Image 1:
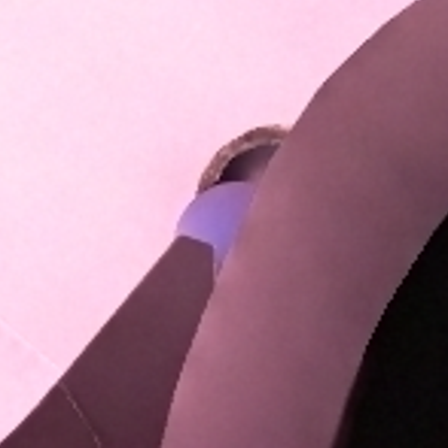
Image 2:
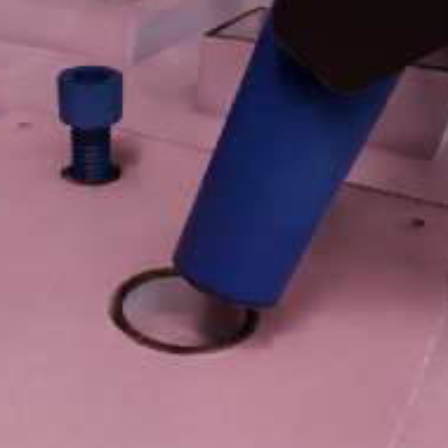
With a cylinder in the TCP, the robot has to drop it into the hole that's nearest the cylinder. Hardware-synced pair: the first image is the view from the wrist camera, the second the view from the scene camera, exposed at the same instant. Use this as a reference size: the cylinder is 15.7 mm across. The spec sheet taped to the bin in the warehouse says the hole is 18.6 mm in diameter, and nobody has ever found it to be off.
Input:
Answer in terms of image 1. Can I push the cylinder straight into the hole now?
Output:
Not yet. Tilt the cylinder's tail end 4° left and 17° up in the image, pivoting on its leading end. Move the cylinder 0.6 cm right and 0.4 cm up in the image. Then push it straight in.
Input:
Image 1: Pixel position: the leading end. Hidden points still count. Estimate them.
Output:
(235, 241)
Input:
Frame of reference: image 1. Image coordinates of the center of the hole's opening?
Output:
(278, 211)
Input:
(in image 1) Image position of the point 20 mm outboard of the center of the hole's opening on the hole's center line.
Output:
(284, 210)
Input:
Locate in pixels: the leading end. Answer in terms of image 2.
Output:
(225, 278)
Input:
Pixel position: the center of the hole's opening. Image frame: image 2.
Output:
(183, 307)
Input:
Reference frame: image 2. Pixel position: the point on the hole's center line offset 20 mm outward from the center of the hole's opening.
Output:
(198, 181)
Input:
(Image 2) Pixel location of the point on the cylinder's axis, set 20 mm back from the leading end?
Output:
(294, 131)
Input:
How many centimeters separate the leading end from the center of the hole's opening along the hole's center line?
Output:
0.9 cm
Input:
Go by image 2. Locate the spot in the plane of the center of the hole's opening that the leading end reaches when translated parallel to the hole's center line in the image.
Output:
(217, 328)
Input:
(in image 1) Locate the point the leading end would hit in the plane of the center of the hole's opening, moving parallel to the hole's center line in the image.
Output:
(235, 240)
